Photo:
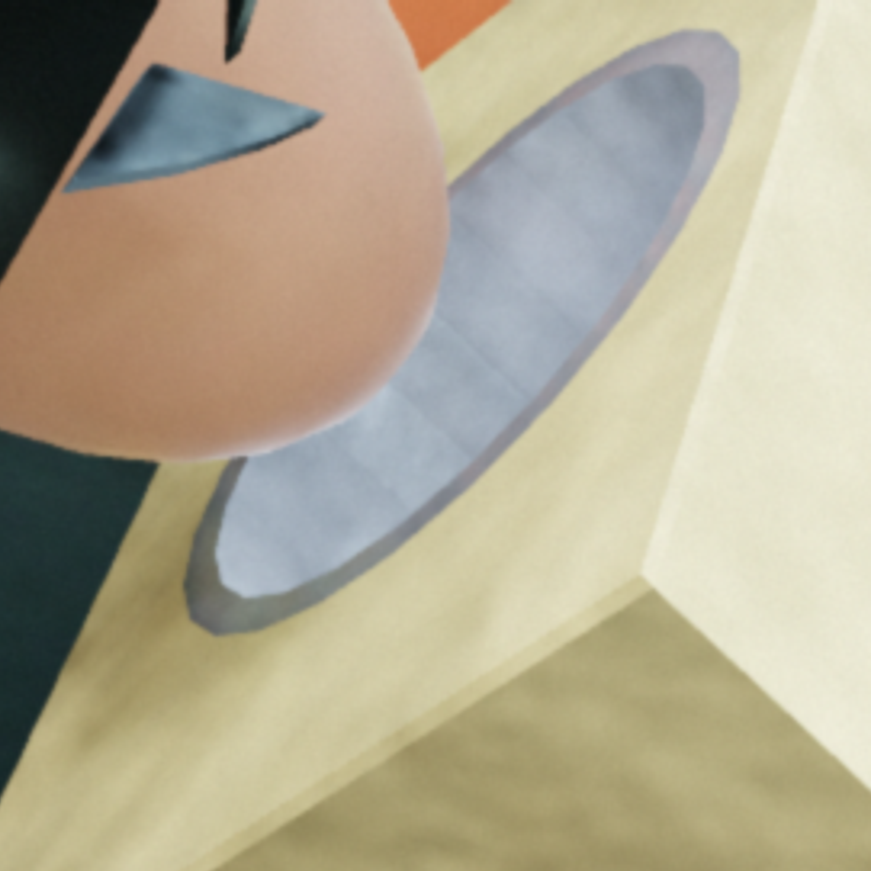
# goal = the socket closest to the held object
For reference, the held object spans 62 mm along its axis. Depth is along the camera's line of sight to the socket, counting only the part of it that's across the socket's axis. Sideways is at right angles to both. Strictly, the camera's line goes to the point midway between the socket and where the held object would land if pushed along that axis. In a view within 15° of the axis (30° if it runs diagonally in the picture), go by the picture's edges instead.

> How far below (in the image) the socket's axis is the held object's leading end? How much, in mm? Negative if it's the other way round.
4.3

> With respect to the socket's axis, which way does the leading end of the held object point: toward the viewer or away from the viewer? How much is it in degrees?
2 deg toward

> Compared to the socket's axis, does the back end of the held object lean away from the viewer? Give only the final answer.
Yes

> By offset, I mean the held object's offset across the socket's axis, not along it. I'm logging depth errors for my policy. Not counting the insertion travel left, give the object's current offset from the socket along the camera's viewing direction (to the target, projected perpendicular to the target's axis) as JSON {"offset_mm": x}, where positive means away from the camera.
{"offset_mm": -6.8}

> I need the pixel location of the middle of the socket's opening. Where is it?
(455, 324)

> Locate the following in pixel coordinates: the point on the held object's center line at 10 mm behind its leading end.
(264, 260)

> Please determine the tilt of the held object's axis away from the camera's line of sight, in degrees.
77

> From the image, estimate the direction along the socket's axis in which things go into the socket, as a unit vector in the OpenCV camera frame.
[0.68, 0.63, 0.38]

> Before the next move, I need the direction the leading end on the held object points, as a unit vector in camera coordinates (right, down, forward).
[0.73, 0.59, 0.34]

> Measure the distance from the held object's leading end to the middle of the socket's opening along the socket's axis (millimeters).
2.8

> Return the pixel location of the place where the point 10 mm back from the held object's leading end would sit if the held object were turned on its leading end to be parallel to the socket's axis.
(273, 253)

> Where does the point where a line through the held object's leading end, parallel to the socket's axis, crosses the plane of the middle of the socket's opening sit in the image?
(430, 398)

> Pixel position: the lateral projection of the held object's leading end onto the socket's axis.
(422, 293)

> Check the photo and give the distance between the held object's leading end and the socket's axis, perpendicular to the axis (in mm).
8.1

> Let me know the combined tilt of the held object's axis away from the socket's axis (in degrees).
5
